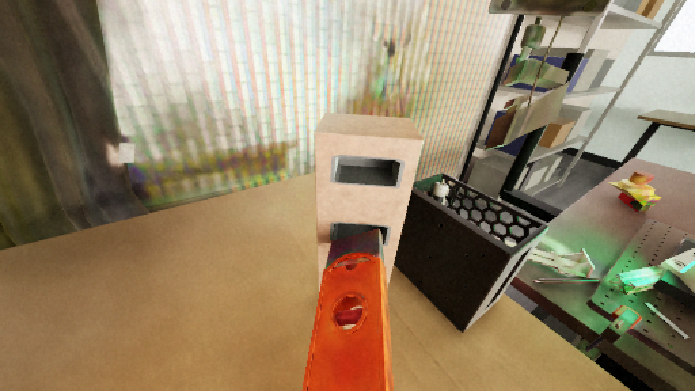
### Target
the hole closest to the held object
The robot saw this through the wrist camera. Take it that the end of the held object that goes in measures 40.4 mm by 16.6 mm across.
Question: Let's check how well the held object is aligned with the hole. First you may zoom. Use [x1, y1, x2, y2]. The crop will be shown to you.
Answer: [250, 131, 510, 391]
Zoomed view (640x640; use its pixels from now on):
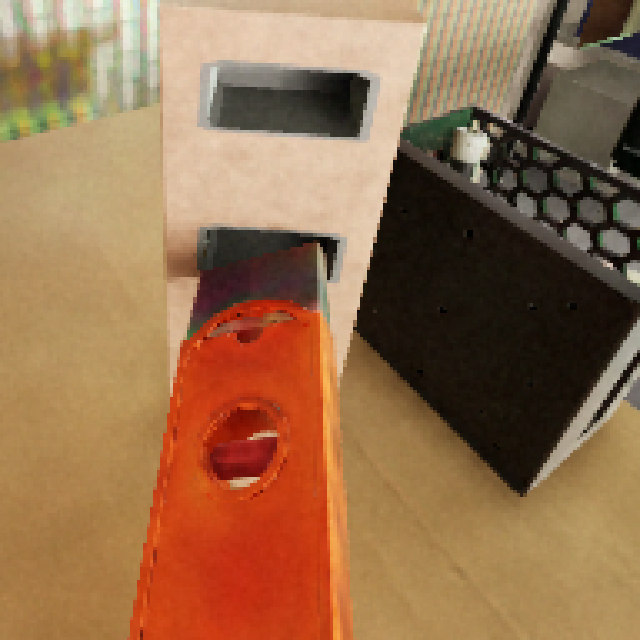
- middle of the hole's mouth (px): x=269, y=254
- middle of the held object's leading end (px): x=262, y=261
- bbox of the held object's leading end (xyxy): [207, 240, 324, 281]
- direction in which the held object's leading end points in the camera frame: [0.07, -0.62, 0.78]
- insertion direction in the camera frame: [0.06, -0.55, 0.83]
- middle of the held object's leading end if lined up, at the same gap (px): x=269, y=266

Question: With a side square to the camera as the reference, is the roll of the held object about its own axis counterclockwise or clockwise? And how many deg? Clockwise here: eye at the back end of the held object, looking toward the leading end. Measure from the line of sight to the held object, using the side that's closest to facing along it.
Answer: counterclockwise, 23°

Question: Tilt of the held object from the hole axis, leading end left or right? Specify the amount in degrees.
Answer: 0°

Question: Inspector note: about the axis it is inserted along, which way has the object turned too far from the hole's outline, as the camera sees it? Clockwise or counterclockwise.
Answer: counterclockwise

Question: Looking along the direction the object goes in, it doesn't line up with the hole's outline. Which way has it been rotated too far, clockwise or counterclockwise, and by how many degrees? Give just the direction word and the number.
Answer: counterclockwise 25

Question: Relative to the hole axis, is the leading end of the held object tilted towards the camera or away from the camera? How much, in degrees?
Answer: towards, 5°

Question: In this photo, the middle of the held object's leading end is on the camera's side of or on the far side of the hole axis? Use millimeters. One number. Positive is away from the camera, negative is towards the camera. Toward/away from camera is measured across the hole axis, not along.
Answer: -1.8
